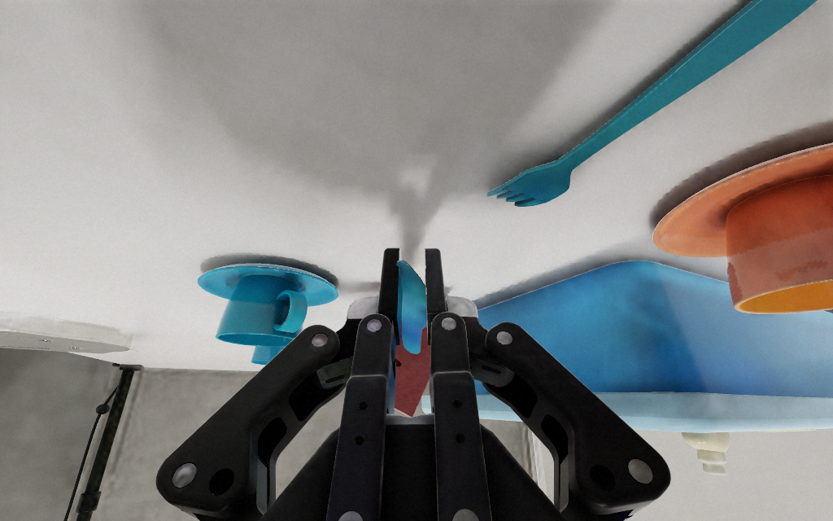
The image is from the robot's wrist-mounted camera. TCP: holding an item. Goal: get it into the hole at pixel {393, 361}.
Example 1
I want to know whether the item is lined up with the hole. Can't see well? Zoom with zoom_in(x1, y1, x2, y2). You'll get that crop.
zoom_in(370, 300, 470, 400)
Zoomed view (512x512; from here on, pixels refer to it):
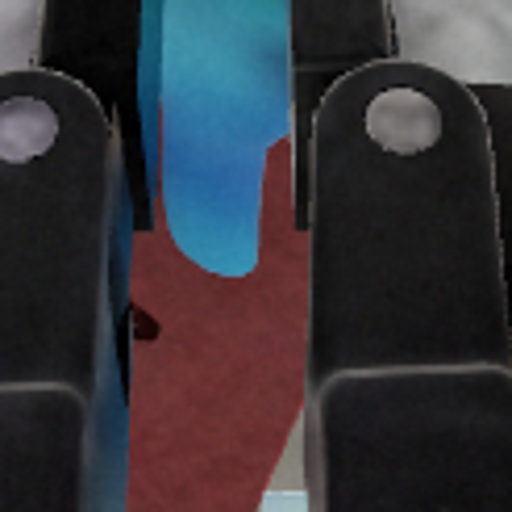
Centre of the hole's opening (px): [117, 313]
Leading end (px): [213, 264]
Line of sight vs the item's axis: 19°
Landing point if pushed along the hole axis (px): [182, 292]
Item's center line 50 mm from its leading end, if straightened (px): [285, 196]
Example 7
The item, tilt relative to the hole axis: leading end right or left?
Right
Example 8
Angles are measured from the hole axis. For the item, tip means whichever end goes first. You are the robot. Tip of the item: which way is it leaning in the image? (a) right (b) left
a
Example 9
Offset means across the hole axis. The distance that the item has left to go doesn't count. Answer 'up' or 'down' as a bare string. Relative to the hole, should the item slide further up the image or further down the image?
down
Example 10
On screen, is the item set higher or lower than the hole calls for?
higher
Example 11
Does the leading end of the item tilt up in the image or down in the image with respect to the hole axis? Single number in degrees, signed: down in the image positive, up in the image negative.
11
